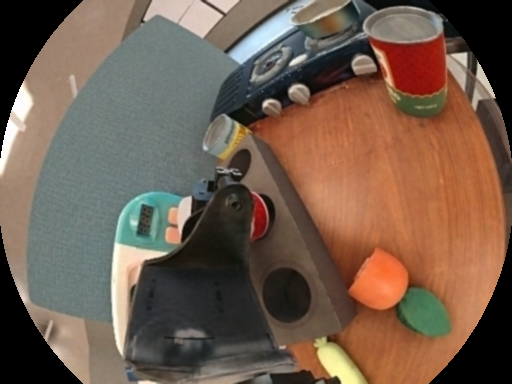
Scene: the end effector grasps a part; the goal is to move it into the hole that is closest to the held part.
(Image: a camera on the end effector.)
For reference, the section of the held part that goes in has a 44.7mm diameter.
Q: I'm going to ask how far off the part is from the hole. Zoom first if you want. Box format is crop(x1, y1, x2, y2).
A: crop(200, 180, 300, 280)
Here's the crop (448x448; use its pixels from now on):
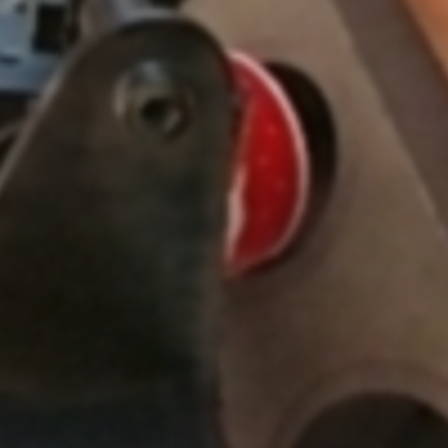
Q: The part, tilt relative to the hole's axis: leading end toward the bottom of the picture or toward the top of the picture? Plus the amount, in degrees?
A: 20° up
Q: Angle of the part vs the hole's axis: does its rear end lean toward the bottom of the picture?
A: yes
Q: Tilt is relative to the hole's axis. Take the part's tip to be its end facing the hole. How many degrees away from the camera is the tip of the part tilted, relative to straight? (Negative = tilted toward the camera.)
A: 8°
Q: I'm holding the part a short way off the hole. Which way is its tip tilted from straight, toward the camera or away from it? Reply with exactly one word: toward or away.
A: away
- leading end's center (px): [222, 158]
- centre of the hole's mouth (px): [251, 168]
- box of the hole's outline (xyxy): [180, 62, 337, 277]
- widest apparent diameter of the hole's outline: 218 px
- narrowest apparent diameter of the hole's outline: 152 px
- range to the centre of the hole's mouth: 16.7 cm
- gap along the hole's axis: 8.4 mm
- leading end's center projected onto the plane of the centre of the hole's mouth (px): [252, 165]
